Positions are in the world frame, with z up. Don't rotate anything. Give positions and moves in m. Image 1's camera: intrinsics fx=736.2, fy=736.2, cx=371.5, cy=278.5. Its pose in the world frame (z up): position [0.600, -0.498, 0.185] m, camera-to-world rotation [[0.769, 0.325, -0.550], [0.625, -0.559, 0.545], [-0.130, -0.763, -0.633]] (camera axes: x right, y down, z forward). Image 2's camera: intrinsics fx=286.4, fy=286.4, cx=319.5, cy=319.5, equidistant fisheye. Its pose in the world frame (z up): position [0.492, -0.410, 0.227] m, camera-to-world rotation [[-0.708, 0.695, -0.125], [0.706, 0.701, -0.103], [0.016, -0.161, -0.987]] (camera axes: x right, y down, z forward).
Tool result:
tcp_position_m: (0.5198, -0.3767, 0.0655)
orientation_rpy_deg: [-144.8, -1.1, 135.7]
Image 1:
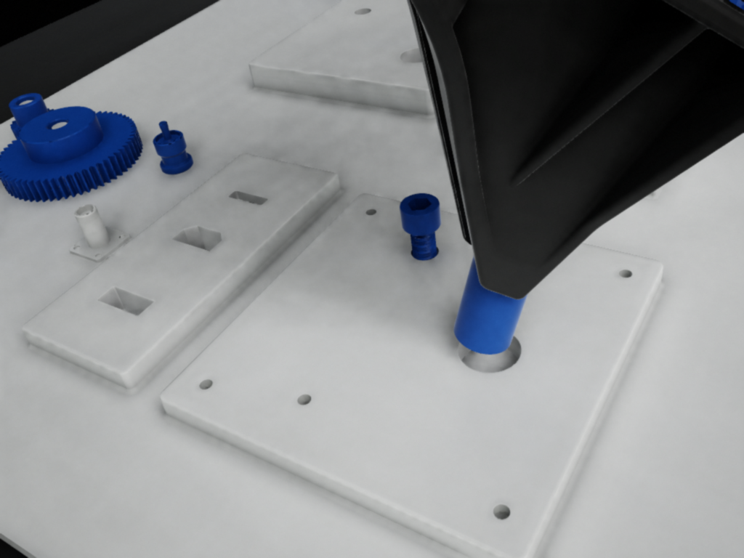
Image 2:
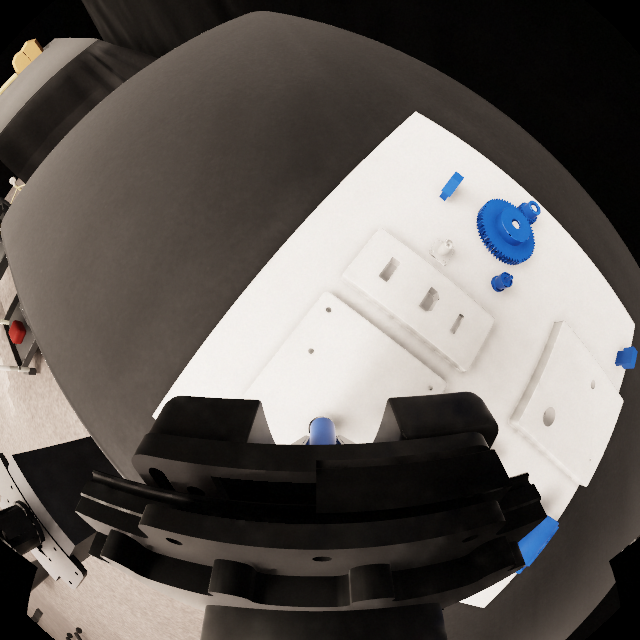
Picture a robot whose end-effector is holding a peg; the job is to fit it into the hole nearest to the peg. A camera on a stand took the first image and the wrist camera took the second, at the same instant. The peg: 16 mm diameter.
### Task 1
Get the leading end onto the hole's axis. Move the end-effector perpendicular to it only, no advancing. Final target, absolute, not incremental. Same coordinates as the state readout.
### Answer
(0.5214, -0.3759, 0.0655)
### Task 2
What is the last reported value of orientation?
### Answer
[-144.8, -1.1, 135.7]
